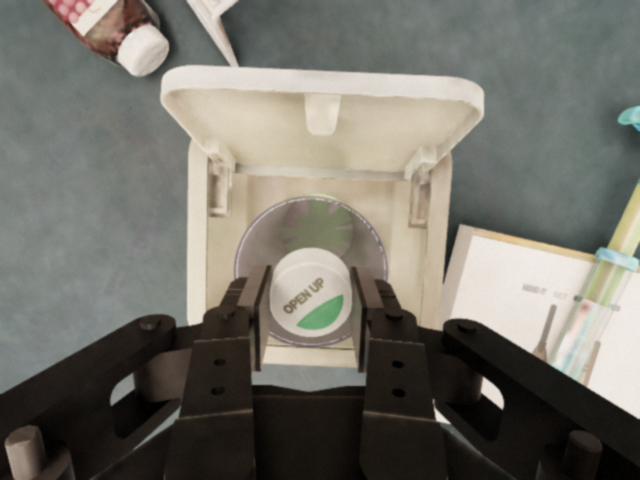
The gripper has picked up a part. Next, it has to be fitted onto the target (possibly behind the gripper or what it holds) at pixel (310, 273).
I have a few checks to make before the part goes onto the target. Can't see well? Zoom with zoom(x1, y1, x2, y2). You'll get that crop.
zoom(170, 130, 470, 430)
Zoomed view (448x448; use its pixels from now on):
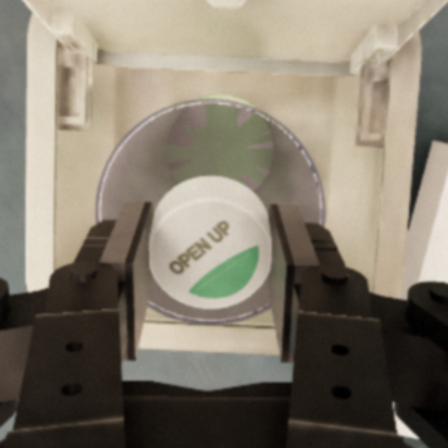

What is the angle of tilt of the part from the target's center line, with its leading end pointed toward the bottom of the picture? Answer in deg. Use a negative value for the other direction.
-13
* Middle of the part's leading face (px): (210, 230)
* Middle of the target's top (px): (210, 215)
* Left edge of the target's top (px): (94, 214)
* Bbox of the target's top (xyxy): [94, 98, 326, 326]
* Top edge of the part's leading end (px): (210, 175)
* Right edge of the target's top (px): (326, 215)
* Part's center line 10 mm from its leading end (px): (210, 248)
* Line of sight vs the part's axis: 26°
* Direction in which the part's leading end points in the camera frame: [-0.01, -0.34, 0.94]

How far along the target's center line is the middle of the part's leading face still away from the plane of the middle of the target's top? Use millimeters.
Hard to tell when looking along the axis: probably 3 to 22 mm. A side view would help.
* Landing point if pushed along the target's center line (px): (212, 216)
